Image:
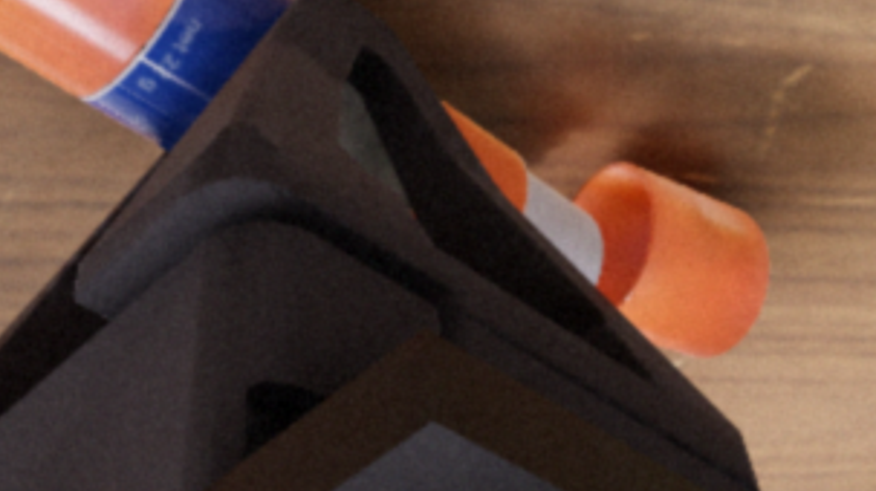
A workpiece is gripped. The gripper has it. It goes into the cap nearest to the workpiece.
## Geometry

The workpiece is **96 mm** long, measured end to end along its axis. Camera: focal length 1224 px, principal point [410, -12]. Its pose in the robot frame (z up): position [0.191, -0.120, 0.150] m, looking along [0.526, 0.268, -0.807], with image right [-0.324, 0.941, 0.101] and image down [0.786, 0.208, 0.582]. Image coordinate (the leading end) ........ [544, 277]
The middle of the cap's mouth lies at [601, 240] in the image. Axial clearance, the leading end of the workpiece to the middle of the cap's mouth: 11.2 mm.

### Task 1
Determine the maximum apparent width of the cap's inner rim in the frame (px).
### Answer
154 px
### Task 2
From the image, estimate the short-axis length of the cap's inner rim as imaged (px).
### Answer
87 px
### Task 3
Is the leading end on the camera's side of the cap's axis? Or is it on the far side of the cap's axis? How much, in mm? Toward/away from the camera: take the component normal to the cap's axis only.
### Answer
camera's side, 4.7 mm
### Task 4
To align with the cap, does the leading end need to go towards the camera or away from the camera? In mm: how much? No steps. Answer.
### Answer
away, 4.7 mm
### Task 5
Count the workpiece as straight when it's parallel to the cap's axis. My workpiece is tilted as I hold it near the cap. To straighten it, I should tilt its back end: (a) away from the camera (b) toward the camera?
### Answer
a
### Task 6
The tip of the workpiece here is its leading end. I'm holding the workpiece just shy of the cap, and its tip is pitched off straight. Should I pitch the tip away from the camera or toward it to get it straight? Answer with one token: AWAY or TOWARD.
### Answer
TOWARD
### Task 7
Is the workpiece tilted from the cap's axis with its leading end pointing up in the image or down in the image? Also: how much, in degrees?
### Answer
down, 11.3°
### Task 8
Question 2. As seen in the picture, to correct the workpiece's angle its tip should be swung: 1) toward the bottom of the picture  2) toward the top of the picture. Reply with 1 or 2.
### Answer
2
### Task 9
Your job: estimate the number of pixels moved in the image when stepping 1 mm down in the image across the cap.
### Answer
6.1
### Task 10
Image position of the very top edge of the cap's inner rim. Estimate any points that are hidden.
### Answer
[624, 167]
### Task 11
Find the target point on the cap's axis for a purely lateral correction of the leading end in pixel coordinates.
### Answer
[546, 220]
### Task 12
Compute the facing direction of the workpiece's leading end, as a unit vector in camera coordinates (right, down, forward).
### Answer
[0.72, 0.54, 0.42]
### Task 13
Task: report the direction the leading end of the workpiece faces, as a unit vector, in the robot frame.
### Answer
[0.42, 0.91, 0.05]
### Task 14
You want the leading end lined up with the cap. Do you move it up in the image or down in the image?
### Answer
up
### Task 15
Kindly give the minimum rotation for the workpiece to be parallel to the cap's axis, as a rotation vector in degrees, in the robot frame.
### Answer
[-2, 0, 13]
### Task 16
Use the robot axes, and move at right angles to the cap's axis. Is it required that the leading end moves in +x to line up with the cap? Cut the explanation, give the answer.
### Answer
no
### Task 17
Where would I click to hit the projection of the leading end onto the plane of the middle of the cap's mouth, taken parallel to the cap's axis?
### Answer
[601, 296]
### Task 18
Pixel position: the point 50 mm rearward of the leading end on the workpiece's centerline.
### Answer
[303, 119]
